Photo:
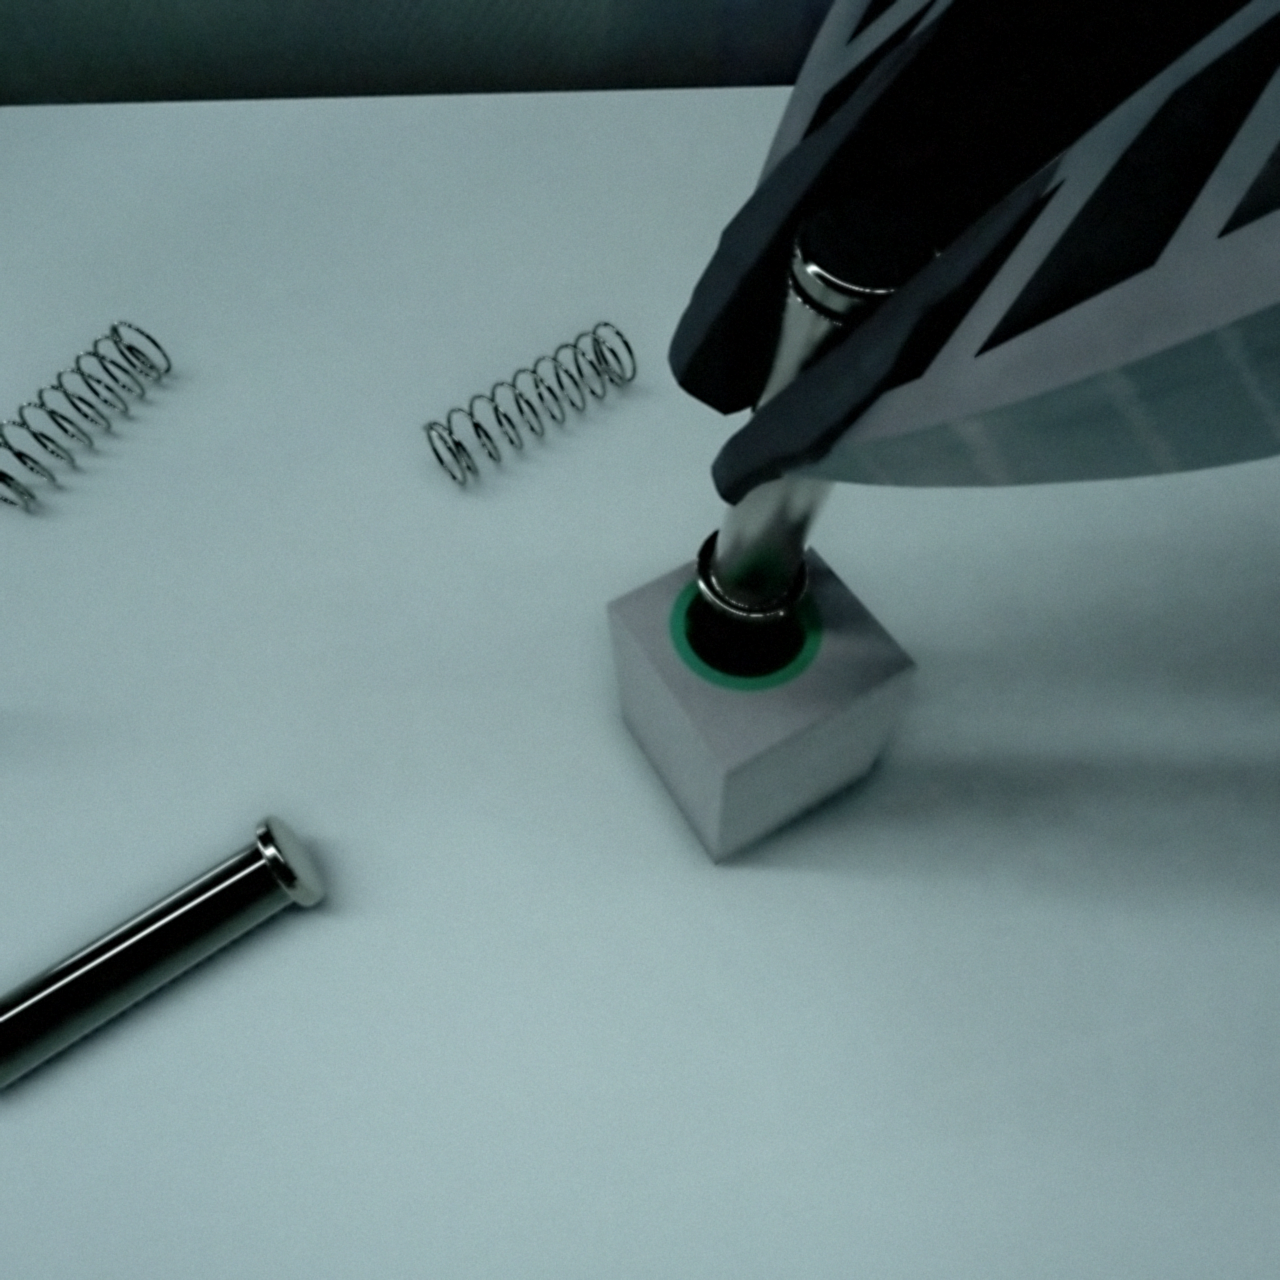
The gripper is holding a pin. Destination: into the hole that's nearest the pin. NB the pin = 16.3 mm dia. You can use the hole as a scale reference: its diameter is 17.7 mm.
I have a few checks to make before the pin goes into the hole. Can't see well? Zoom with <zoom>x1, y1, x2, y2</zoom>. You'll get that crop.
<zoom>500, 120, 1130, 750</zoom>
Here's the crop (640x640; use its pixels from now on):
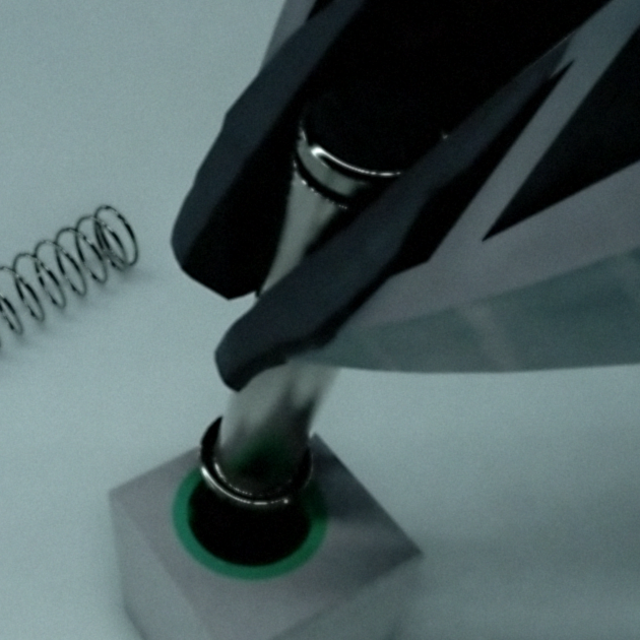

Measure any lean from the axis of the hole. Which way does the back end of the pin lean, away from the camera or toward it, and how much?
Toward the camera, 7.5 degrees.

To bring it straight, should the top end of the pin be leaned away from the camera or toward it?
Lean it 7.5 degrees away from the camera.

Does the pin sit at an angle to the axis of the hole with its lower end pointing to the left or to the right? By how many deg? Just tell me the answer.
Left, 6.6 degrees

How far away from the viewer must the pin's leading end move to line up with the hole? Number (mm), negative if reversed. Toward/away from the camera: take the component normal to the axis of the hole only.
-6.5
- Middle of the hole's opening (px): [249, 512]
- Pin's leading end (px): [253, 464]
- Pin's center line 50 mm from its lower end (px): [347, 202]
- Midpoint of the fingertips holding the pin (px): [254, 311]
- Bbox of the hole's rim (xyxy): [187, 462, 312, 566]
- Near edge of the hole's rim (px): [243, 566]
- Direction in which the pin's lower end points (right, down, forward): [-0.05, 0.40, 0.92]
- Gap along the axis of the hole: 2.5 mm
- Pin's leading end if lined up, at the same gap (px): [250, 502]
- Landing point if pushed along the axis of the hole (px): [251, 475]
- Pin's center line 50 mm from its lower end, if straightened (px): [288, 147]
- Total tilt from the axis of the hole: 10.0 degrees
